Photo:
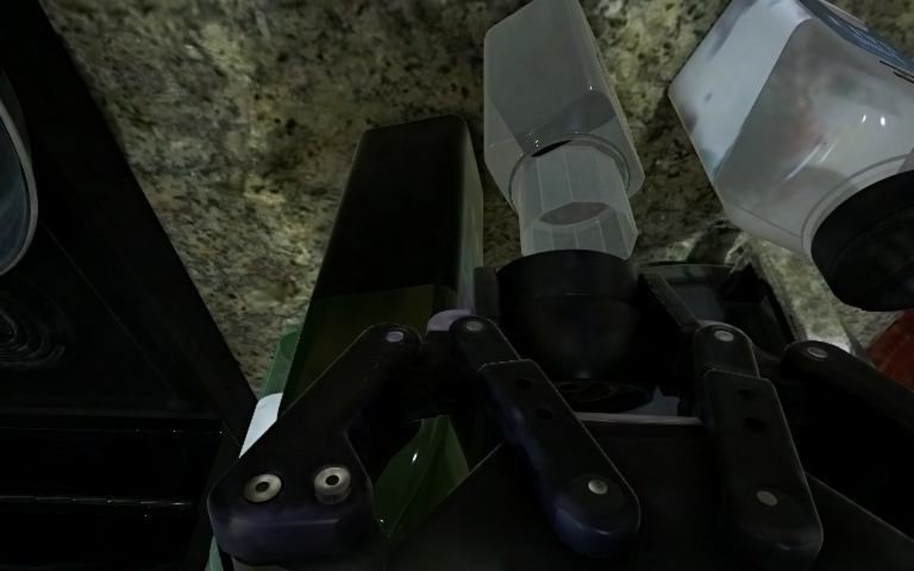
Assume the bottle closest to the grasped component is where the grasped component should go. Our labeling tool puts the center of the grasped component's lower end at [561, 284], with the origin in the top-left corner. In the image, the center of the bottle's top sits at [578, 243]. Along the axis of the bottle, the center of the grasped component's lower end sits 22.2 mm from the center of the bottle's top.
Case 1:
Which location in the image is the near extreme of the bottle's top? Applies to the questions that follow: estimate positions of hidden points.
[572, 199]
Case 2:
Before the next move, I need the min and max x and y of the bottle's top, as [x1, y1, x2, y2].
[521, 198, 636, 281]
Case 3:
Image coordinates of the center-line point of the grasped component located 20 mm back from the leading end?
[565, 341]
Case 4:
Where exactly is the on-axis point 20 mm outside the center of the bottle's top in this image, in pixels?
[585, 284]
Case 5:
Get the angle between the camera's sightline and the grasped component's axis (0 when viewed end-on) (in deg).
64
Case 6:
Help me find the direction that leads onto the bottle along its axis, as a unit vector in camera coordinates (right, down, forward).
[0.03, -0.74, 0.68]
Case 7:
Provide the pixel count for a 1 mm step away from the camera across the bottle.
2.0
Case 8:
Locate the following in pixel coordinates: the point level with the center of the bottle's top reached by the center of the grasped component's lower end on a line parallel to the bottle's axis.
[555, 238]
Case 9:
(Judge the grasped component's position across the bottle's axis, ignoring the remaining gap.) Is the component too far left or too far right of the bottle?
left
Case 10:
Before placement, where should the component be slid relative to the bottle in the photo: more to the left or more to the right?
It should be slid more to the right.
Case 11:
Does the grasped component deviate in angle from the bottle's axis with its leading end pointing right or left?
Right
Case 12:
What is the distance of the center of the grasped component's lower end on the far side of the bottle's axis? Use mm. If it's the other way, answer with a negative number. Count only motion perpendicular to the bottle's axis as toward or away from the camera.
-4.2
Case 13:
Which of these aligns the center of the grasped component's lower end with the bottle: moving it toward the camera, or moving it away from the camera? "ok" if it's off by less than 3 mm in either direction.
Away
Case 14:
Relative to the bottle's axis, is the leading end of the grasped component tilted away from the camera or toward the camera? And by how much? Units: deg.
16° toward
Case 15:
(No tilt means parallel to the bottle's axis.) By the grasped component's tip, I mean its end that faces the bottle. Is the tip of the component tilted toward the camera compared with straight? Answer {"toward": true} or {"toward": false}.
{"toward": true}
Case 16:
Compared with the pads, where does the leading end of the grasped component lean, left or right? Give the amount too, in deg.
1° left
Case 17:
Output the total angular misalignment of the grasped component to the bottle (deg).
17
